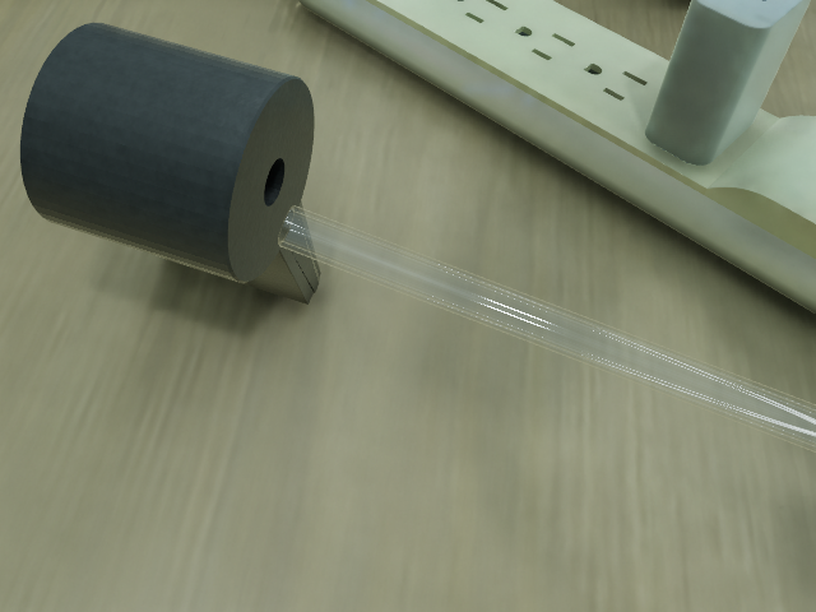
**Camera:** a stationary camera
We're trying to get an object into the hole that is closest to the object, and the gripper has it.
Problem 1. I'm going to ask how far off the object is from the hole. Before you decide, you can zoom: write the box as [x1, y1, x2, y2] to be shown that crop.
[180, 90, 440, 350]
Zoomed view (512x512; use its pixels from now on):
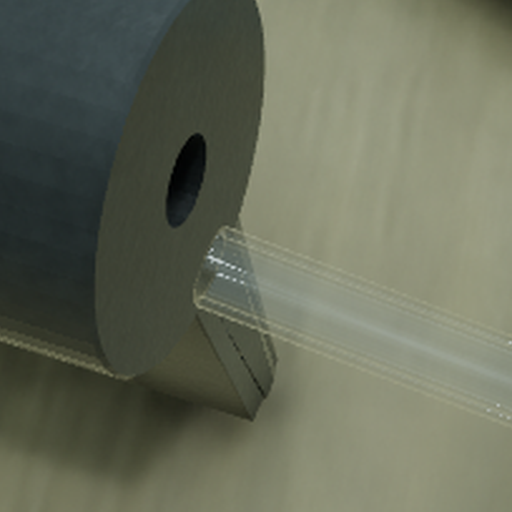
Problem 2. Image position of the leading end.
(209, 265)
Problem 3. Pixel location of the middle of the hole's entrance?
(186, 180)
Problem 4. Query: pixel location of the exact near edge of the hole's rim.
(171, 175)
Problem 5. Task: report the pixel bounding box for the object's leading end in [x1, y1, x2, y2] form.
[192, 225, 226, 305]
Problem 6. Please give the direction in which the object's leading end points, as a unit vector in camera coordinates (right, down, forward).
[-0.93, -0.36, 0.04]
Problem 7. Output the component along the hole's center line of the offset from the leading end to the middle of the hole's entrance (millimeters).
5.0
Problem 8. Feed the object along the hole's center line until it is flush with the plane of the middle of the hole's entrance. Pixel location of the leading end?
(168, 253)
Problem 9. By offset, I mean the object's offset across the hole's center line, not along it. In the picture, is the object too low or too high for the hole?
It's too low in the picture.
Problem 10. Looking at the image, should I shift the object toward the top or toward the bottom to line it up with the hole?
Shift it toward the top of the image.
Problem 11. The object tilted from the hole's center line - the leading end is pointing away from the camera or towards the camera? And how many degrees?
6° towards
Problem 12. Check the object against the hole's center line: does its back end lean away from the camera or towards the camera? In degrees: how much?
6° away
